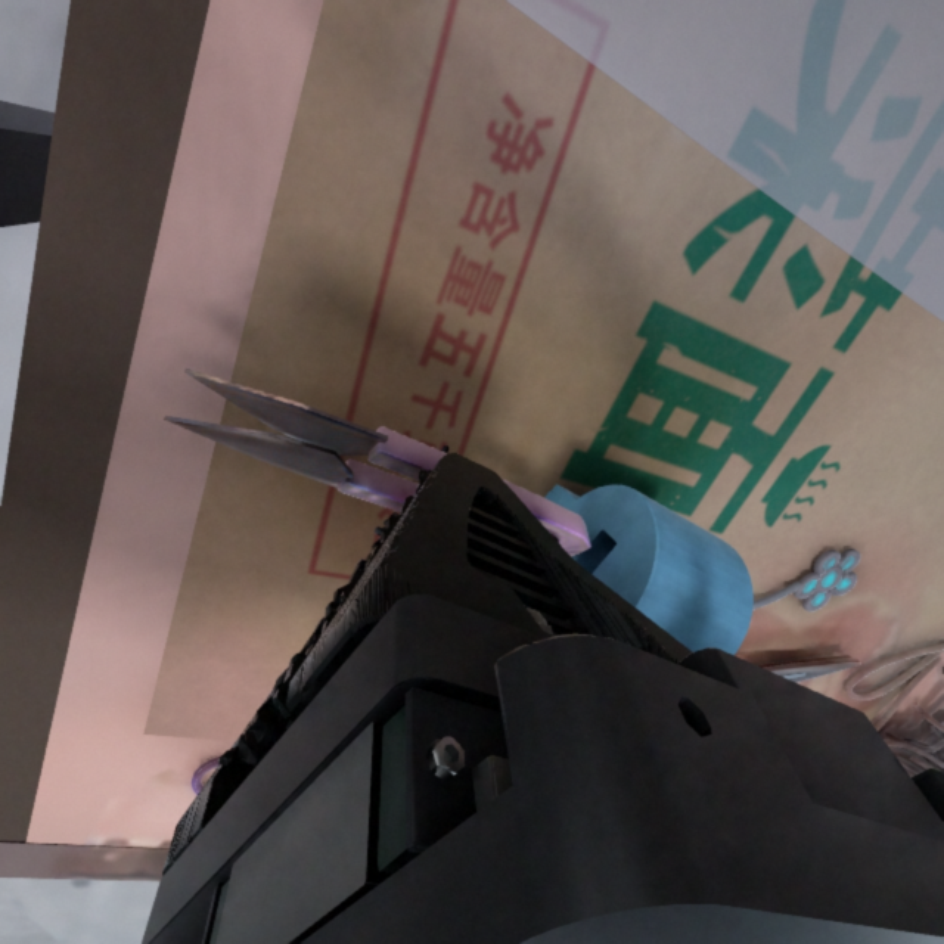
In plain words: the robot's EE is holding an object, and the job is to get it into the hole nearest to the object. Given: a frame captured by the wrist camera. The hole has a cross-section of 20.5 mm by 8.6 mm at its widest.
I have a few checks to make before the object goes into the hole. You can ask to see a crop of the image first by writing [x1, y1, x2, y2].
[340, 360, 650, 670]
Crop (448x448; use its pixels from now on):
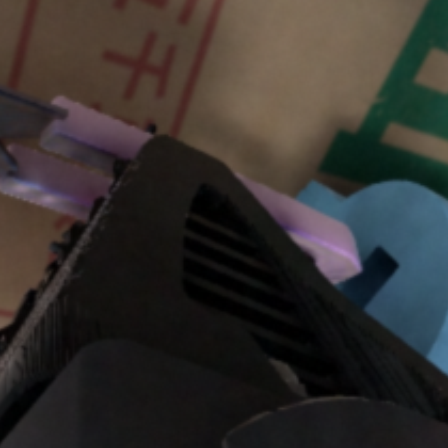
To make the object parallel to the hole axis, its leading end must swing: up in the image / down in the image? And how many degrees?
4° down
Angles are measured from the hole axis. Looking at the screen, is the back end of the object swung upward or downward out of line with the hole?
downward
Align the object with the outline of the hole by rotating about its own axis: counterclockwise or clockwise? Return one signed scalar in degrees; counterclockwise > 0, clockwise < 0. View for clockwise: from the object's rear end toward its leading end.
+29
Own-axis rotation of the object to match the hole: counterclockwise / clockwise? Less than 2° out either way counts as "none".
Counterclockwise
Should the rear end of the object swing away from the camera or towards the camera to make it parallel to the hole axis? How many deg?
5° away
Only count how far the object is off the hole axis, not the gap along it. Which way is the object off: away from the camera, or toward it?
away
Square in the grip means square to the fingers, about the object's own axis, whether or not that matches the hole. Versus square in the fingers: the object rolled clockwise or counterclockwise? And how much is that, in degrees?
20° clockwise
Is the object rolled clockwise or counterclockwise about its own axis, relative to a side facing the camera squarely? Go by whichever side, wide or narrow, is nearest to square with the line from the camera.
Counterclockwise
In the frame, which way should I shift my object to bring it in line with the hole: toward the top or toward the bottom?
bottom
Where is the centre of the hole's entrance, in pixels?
(358, 291)
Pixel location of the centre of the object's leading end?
(341, 264)
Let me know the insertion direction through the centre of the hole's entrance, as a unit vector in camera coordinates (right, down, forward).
[0.82, 0.41, 0.41]
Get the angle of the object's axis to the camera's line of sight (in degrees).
48
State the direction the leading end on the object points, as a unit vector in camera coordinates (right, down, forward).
[0.81, 0.33, 0.49]
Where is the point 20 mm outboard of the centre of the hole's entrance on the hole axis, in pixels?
(280, 254)
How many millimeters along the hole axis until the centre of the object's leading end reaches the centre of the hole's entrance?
3.7 mm
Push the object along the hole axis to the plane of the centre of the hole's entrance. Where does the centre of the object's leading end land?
(354, 271)
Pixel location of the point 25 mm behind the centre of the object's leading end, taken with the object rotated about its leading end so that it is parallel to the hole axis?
(243, 217)
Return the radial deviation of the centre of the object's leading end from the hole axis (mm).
4.9
